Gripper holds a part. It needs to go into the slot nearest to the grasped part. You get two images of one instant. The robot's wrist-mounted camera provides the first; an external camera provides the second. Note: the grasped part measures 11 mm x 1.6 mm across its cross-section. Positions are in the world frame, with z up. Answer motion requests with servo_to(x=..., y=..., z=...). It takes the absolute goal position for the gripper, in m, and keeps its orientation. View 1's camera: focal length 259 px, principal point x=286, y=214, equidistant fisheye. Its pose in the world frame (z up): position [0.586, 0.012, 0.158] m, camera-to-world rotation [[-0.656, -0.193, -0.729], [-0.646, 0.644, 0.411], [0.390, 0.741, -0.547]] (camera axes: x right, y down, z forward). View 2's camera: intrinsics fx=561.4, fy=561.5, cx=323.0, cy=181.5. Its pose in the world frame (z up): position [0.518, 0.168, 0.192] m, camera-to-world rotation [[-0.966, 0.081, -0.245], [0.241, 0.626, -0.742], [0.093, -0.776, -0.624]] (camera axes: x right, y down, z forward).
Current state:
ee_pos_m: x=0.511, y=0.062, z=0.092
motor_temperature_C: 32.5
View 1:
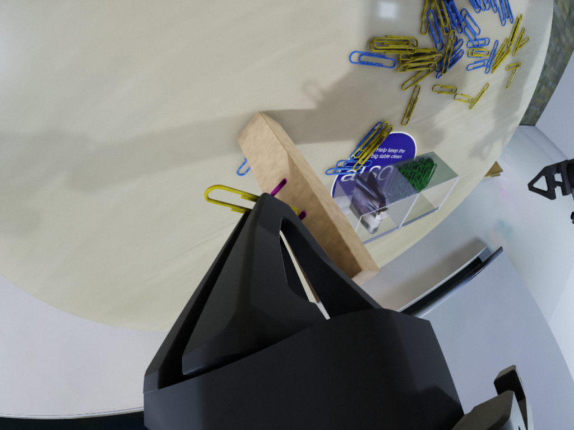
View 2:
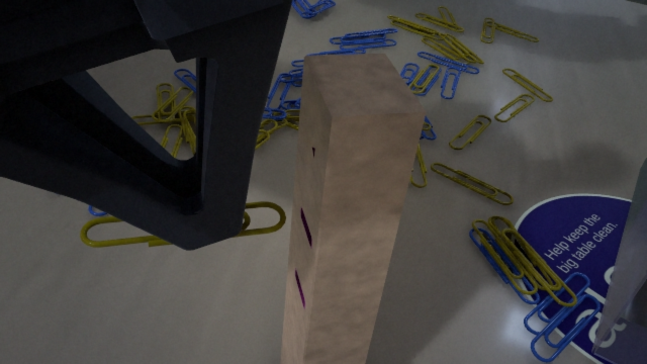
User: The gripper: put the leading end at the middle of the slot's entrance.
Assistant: servo_to(x=0.506, y=0.066, z=0.090)
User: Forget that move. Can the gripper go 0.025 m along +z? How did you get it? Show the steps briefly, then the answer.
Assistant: Now at x=0.511, y=0.062, z=0.092
Move by x=0.000, y=0.000, z=0.025
x: 0.511 + 0.000 = 0.511
y: 0.062 + 0.000 = 0.062
z: 0.092 + 0.025 = 0.117
So: servo_to(x=0.511, y=0.062, z=0.117)
